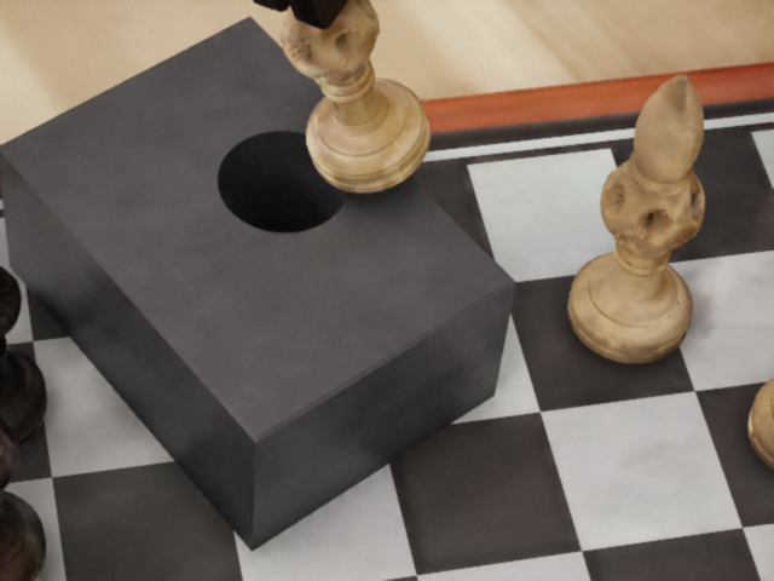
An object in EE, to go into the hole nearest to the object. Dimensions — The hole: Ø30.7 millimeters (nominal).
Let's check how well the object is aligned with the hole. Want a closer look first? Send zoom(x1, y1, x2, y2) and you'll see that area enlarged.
zoom(110, 0, 580, 470)
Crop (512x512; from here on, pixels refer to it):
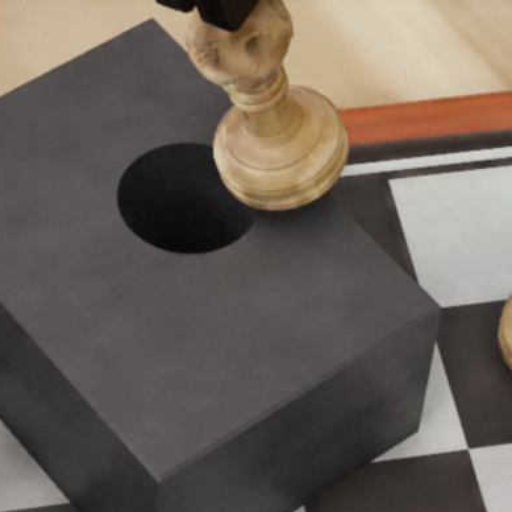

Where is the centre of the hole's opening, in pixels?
[188, 197]

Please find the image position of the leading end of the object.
[284, 156]

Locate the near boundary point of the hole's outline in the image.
[183, 253]

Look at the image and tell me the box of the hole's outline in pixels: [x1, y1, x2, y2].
[116, 142, 260, 253]

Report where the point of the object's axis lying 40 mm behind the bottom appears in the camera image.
[243, 45]

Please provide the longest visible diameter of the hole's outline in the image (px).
144 px

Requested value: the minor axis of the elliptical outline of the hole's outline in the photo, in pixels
111 px

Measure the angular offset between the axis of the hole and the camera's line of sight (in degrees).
39.5°

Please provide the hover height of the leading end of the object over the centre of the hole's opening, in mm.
9 mm

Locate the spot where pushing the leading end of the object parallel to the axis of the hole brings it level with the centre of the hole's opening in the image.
[281, 183]

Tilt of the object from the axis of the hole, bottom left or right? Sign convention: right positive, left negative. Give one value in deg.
15.2

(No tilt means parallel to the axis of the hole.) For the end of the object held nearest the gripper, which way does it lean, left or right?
left

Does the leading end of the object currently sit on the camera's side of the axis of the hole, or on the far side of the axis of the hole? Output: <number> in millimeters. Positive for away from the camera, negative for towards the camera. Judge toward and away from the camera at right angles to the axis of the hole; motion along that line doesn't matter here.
6

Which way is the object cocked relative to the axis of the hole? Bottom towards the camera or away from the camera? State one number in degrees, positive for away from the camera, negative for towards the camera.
6.7

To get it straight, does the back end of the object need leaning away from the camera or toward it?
Away from the camera

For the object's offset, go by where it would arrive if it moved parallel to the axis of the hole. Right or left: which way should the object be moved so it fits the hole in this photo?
left

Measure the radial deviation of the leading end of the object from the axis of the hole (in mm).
21 mm
